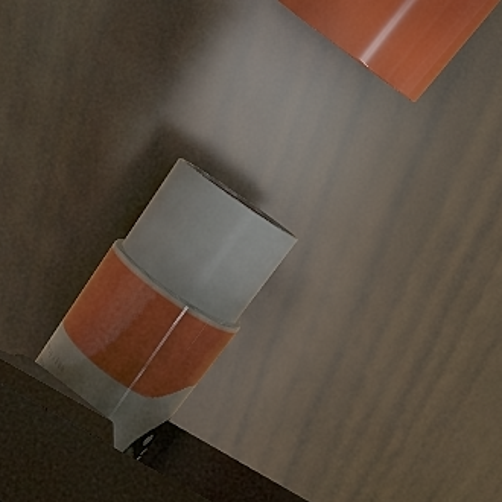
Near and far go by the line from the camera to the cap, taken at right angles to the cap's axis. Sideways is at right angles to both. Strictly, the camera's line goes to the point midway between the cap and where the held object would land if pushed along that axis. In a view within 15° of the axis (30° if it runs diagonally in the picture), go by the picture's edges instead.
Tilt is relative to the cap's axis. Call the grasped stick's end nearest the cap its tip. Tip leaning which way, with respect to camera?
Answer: Away from the camera.
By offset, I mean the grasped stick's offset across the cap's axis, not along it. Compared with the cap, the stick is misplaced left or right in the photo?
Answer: Right
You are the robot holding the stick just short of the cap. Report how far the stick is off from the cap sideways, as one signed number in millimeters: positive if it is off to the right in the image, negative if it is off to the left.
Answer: +1.5 mm
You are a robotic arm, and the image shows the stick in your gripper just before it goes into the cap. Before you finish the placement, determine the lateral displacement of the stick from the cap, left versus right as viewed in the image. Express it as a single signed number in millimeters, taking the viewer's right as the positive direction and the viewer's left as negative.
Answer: +1.5 mm
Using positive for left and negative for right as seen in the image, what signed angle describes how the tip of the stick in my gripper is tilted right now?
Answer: 3°
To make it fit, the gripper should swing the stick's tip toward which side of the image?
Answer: Right
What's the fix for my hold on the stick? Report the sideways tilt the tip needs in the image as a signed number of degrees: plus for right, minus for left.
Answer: 3°
